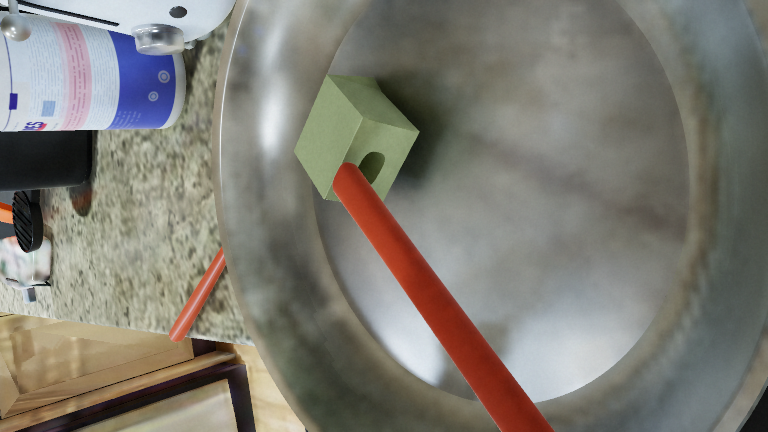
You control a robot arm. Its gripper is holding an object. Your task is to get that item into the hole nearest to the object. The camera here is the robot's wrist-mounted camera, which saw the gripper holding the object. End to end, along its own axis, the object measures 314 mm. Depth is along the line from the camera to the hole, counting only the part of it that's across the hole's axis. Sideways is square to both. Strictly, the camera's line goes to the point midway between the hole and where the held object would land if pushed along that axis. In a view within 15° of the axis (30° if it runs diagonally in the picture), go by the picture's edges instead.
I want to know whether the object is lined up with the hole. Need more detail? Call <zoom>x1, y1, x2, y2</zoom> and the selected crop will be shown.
<zoom>260, 100, 450, 290</zoom>
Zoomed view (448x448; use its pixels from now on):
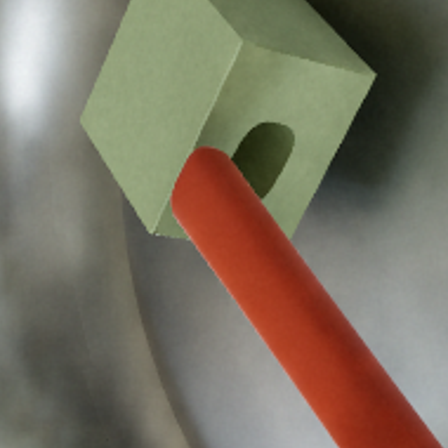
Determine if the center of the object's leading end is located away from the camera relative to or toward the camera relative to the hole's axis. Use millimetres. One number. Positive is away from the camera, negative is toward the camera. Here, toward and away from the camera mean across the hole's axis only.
-13.9
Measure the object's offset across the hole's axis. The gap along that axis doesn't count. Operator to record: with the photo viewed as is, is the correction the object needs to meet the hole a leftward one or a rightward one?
Rightward
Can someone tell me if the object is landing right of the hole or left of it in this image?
It's landing left of it.
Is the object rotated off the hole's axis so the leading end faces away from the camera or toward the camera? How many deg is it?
Away, 1.2°
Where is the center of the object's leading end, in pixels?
(190, 170)
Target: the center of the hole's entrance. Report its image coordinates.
(256, 165)
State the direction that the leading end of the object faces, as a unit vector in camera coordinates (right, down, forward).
[-0.42, -0.57, 0.71]
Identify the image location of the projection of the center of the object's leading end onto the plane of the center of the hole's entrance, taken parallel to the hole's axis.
(180, 157)
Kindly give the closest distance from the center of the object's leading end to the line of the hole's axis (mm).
18.1 mm
